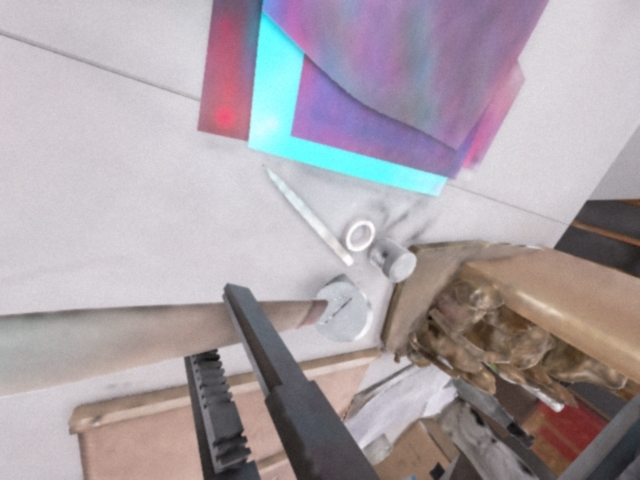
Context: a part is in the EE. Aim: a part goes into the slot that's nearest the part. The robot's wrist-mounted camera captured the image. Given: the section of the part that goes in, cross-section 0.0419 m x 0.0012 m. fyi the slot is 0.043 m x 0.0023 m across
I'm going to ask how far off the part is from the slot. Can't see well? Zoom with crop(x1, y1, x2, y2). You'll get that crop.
crop(260, 220, 390, 350)
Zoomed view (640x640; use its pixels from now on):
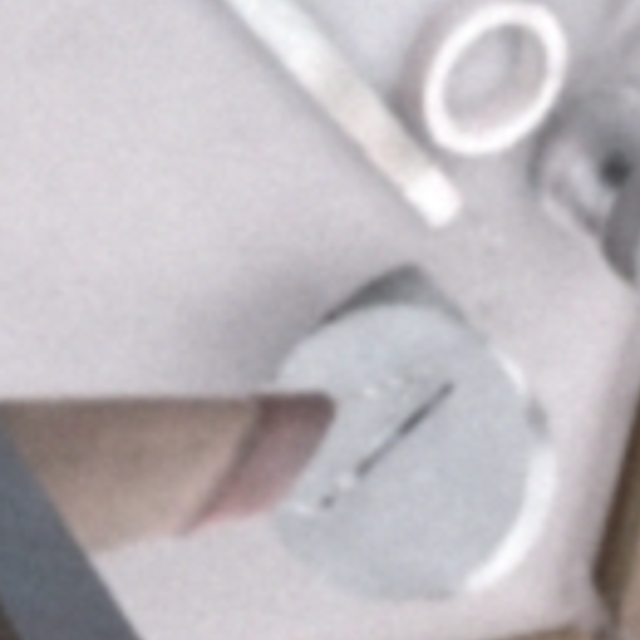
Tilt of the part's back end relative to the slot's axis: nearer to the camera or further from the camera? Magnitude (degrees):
Further, 2 degrees
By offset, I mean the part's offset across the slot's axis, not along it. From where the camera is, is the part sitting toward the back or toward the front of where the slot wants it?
front
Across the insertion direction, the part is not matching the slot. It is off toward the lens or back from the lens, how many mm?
Toward the lens, 3.4 mm.
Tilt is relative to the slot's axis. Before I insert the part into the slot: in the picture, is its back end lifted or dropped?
Dropped
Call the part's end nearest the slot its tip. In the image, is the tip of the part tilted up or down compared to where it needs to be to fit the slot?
up
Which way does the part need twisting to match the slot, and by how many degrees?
Clockwise, 8°
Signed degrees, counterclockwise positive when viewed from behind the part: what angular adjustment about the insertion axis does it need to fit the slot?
-8
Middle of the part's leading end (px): [377, 440]
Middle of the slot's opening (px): [386, 446]
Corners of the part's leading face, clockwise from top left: [428, 366], [432, 369], [327, 514], [324, 511]
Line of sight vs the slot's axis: 17 degrees
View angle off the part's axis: 21 degrees
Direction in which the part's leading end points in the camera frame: [0.42, 0.22, 0.88]
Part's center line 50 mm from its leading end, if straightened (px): [302, 415]
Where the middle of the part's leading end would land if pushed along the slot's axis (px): [400, 448]
